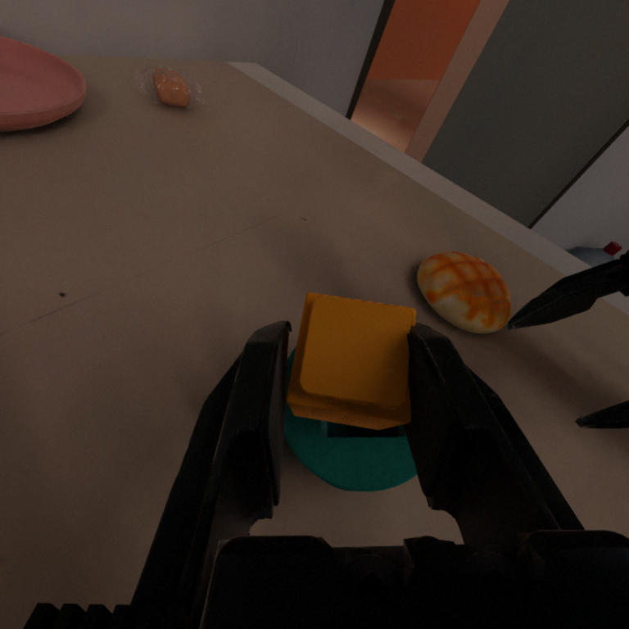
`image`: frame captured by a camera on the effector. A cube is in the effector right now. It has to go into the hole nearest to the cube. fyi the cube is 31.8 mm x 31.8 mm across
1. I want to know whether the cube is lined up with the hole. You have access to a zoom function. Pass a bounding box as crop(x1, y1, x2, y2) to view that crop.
crop(220, 300, 450, 530)
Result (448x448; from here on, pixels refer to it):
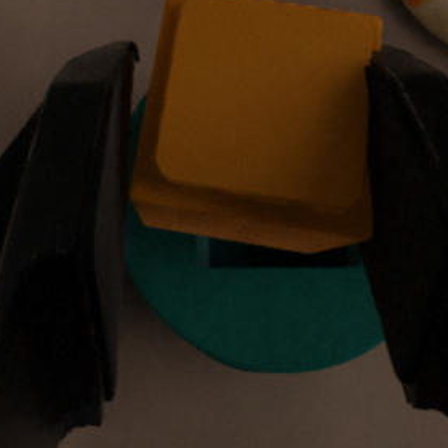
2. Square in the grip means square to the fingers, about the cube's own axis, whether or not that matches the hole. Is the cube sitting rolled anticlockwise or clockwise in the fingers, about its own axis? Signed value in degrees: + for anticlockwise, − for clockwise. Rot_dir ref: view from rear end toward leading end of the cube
-9
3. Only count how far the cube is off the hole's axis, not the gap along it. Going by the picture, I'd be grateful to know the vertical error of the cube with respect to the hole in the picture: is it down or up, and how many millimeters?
Up, 3.2 mm
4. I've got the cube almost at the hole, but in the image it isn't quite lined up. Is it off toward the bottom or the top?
top
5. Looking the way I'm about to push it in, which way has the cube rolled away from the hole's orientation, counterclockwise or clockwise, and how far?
Clockwise, 9°.
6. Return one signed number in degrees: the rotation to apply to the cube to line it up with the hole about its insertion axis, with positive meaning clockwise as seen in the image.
-9
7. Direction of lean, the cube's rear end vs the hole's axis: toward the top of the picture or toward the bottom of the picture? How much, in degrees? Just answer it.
Down, 1 degree
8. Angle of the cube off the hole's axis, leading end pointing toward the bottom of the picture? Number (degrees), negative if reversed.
-1
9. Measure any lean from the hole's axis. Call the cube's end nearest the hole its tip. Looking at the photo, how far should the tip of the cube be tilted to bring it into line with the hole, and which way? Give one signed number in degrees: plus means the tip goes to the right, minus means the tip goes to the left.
9°
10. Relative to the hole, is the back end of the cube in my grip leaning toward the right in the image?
Yes
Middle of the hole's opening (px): (273, 184)
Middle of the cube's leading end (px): (238, 155)
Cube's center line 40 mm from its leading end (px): (264, 98)
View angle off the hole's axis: 9 degrees
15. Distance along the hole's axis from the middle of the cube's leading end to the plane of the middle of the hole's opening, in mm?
Unclear from nearly end-on: roughly 9 to 24 mm. A side view would settle it.
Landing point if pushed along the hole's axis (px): (242, 170)
